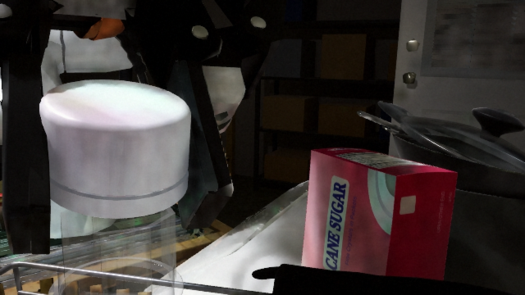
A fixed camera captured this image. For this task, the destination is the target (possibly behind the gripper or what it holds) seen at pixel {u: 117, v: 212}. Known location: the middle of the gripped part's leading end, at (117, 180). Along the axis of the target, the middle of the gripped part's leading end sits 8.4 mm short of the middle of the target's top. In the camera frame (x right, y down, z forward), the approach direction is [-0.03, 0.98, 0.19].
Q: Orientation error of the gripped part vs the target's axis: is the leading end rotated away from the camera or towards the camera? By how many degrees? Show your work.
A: If it were straight, the gripped part would be seen about 75° from end-on
It's seen about 60° from end-on
Its top leans 75 - 60 = 15° towards the camera, so its leading end points away from the camera
Final answer: Away, 15 deg
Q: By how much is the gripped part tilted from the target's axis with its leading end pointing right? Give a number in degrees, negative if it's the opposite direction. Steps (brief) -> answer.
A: Leading end at (117, 180)
10 mm back along its center line: (118, 141)
If it were straight, that would be at (116, 137)
The difference has a component of 2.4 px right
At about 4.74 px/mm, that's 2.4 / 4.74 = 0.5 mm
Its top leans asin(0.5 / 10) = 3° that way, so its leading end points left
Final answer: -3
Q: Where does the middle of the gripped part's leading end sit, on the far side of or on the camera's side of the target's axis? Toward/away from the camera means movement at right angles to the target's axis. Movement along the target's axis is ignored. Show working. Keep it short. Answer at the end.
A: Leading end at (117, 180), target at (117, 212)
Gap along the axis ≈ 8.4 mm
Pushed straight on, it lands at (119, 214)
Its miss has a component of 2.2 px towards the camera
Scale that way ≈ 1.41 px/mm
Offset = 2.2 / 1.41 = 1.6 mm
Final answer: Camera's side
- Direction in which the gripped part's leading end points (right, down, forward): [-0.16, 0.90, 0.41]
